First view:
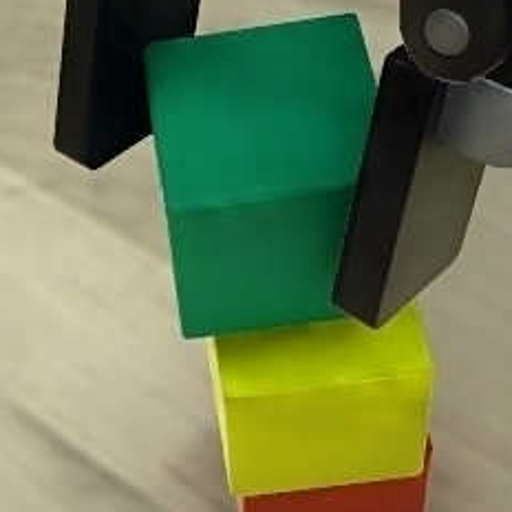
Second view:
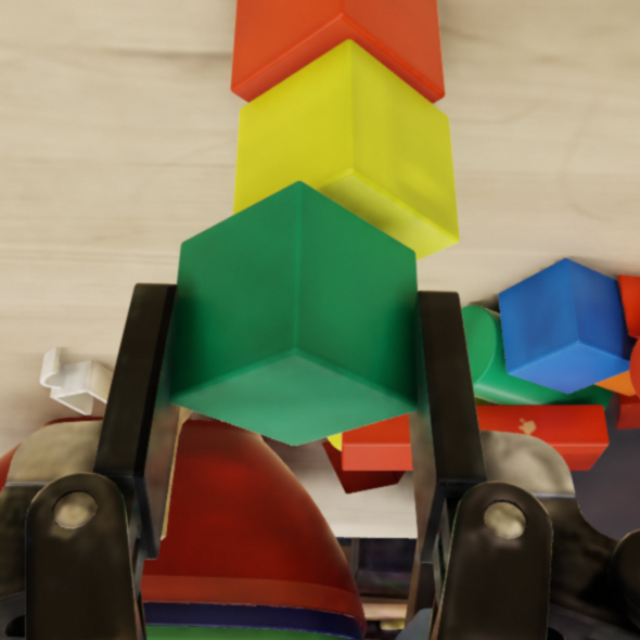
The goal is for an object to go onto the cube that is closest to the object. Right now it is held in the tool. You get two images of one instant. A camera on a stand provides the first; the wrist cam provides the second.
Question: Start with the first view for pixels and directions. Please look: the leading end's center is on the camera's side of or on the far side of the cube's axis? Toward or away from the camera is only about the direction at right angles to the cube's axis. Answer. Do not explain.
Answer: Far side
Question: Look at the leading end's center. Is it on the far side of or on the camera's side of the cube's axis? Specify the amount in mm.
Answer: Far side, 7 mm
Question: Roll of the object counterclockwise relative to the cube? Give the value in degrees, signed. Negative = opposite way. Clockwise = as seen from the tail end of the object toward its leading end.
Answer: 0
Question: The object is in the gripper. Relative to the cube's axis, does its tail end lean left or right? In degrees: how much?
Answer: Left, 1 degree
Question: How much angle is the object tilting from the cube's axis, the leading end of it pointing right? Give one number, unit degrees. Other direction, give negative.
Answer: 1
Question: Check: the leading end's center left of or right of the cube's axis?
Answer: Left
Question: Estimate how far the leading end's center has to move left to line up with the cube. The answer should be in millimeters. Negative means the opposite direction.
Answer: -5
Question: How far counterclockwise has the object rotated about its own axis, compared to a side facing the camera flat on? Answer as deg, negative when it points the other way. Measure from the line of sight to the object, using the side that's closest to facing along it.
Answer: 7
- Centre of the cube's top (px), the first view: [310, 295]
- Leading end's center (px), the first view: [271, 243]
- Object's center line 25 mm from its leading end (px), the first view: [266, 128]
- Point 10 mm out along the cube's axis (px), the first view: [310, 253]
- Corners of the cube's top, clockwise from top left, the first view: [194, 225], [391, 199], [437, 372], [222, 399]
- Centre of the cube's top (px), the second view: [346, 239]
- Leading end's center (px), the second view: [298, 245]
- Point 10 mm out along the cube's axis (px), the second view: [347, 289]
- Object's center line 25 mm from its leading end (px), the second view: [295, 380]
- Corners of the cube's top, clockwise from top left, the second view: [228, 235], [351, 169], [463, 243], [342, 295]
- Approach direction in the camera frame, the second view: [0.01, -0.85, 0.52]
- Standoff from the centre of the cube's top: 3 mm
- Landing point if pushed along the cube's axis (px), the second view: [299, 231]
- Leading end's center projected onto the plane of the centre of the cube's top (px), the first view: [271, 256]
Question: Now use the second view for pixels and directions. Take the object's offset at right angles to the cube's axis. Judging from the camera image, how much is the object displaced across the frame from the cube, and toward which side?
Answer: 8 mm toward the left
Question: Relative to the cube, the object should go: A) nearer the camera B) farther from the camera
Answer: B
